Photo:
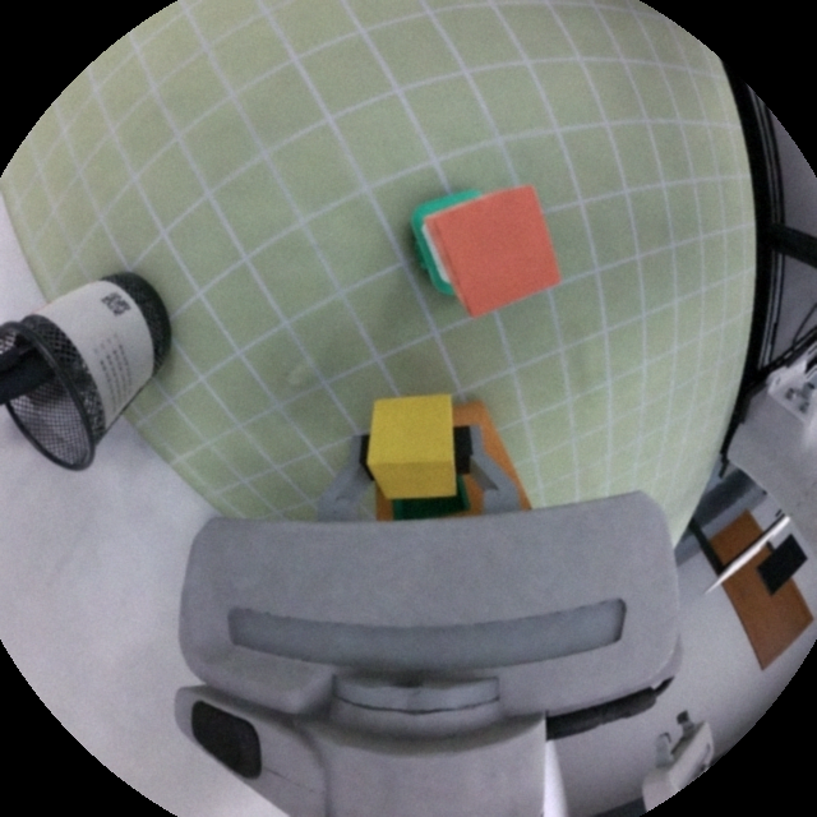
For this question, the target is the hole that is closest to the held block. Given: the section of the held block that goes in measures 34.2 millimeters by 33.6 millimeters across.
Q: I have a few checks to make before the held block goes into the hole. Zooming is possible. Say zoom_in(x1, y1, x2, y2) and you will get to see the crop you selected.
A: zoom_in(350, 380, 540, 570)
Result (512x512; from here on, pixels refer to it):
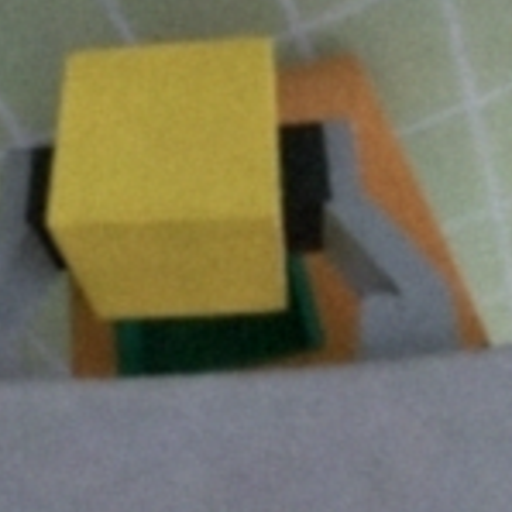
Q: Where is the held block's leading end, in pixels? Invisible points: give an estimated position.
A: (191, 233)
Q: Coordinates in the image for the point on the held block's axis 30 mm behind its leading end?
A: (169, 145)
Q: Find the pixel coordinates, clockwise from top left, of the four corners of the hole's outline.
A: (114, 249), (281, 211), (319, 344), (126, 385)
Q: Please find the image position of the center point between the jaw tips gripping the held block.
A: (181, 146)
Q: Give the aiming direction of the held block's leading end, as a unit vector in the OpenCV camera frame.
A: [0.15, 0.61, 0.78]
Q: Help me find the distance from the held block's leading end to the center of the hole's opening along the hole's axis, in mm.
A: 18 mm
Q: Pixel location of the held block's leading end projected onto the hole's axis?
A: (192, 233)
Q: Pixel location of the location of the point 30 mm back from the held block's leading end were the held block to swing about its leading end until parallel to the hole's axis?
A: (157, 109)
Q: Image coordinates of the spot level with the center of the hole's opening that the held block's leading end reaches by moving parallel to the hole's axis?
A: (208, 294)
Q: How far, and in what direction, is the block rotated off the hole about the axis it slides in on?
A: 9.7 degrees clockwise
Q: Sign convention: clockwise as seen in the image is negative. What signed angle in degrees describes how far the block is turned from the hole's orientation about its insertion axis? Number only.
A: -9.7
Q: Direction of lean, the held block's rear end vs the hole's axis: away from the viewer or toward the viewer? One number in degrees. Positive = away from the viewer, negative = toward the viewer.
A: -16.2
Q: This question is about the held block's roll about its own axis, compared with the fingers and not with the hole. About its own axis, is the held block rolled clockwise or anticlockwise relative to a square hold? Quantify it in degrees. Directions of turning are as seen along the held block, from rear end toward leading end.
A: Clockwise, 1.5 deg
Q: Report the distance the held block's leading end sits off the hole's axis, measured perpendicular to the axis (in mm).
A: 0 mm
